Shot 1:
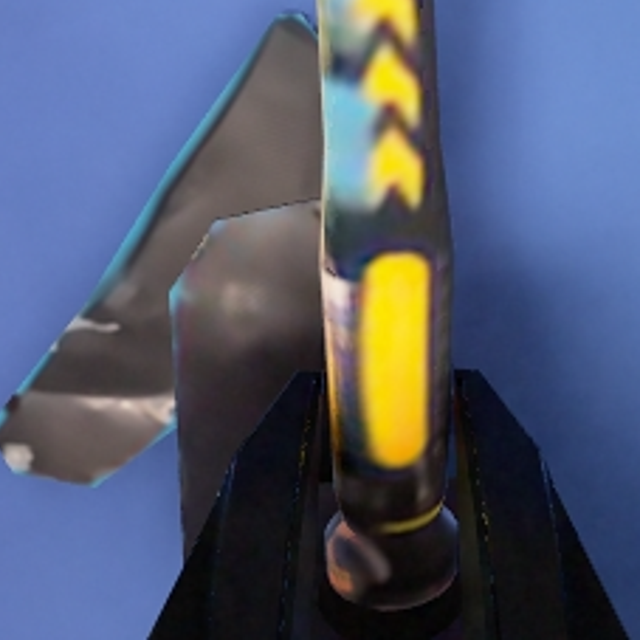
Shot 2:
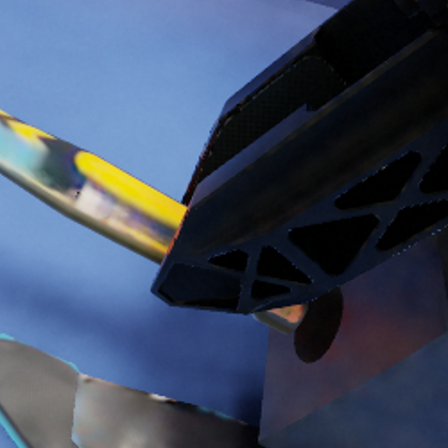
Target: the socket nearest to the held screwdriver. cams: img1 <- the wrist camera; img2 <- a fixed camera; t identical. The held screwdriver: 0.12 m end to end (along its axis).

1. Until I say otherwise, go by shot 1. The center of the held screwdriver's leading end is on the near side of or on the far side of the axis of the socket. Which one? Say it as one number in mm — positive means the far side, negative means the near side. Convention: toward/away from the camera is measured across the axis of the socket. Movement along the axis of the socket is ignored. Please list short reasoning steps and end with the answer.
Shot 1: leading end at (392, 567), socket at (393, 590)
Shot 2: leading end at (296, 299), socket at (317, 321)
Let g be the gap along the axis, d the offset away from shot 1's camera, and s the offset to the right in shot 1
s ≈ 0.1 mm
In shot 1 it looks 2.9 mm out along the axis: 0.59 g + 0.81 d = 2.9
In shot 2 it looks 6.7 mm out along the axis: 0.87 g + 0.33 d + 0.37 s = 6.7
Solving: g = 8.7 mm, d = -2.8 mm
Answer: -2.8
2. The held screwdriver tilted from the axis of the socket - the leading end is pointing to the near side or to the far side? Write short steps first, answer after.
Leading end at (392, 567)
50 mm back along its center line: (384, 279)
If it were straight, that would be at (375, 289)
The difference has a component of 9.5 px to the far side
At about 5.2 px/mm, that's 9.5 / 5.2 = 1.8 mm
Its rear end leans asin(1.8 / 50) = 2° that way, so its leading end points to the near side
Answer: Near side
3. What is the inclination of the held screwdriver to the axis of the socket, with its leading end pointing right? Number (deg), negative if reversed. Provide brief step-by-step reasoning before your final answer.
Leading end at (392, 567)
50 mm back along its center line: (384, 279)
If it were straight, that would be at (375, 289)
The difference has a component of 9.2 px right
At about 8.25 px/mm, that's 9.2 / 8.25 = 1.1 mm
Its rear end leans asin(1.1 / 50) = 1° that way, so its leading end points left
Answer: -1
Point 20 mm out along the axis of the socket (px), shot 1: (387, 496)
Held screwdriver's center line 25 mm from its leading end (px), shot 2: (200, 250)
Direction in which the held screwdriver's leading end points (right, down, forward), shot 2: [0.84, 0.48, 0.26]
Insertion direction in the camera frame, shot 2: [0.82, 0.49, 0.29]
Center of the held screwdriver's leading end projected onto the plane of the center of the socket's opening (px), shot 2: (325, 314)
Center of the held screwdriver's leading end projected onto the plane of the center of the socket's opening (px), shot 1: (395, 607)
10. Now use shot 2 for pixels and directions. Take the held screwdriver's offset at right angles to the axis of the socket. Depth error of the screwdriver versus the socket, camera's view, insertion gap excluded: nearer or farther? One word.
nearer
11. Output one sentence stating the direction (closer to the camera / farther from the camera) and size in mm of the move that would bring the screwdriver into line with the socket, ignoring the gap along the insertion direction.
Move it 1.8 mm farther from the camera.
